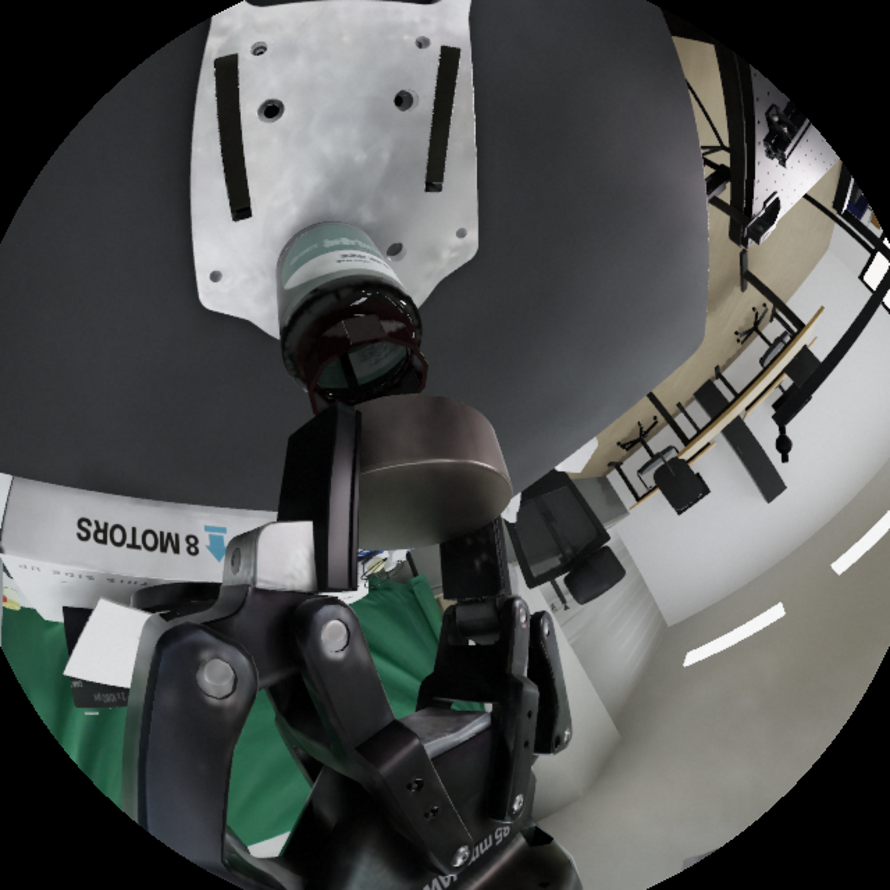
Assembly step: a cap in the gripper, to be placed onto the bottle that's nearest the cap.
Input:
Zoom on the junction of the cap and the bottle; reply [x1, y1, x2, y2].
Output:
[190, 220, 590, 620]
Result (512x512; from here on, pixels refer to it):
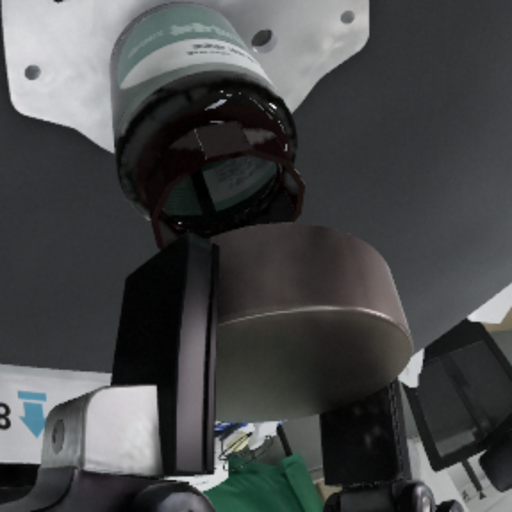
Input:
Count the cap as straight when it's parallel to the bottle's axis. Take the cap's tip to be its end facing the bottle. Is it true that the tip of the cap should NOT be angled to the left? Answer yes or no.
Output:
no
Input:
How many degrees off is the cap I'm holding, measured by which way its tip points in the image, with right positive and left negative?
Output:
13°
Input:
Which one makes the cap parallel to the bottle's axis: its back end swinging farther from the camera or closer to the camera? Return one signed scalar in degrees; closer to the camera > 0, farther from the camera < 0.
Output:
-4
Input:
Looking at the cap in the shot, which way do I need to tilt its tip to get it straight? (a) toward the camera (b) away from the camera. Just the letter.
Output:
a
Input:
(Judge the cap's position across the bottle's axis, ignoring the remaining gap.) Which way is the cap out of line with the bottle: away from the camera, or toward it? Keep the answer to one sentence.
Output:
It is out of line toward the camera.
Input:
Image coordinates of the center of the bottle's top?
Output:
[230, 215]
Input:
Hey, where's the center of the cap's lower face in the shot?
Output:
[272, 307]
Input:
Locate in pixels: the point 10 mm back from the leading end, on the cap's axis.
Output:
[277, 347]
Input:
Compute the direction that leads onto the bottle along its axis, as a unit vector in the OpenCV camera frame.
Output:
[-0.40, -0.79, 0.48]
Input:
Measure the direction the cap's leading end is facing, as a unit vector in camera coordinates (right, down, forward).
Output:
[-0.18, -0.81, 0.56]
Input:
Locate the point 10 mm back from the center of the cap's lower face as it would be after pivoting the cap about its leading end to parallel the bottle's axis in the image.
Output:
[288, 345]
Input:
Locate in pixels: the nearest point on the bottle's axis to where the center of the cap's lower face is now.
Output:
[276, 330]
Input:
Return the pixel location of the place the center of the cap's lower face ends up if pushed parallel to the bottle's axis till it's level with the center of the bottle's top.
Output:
[224, 187]
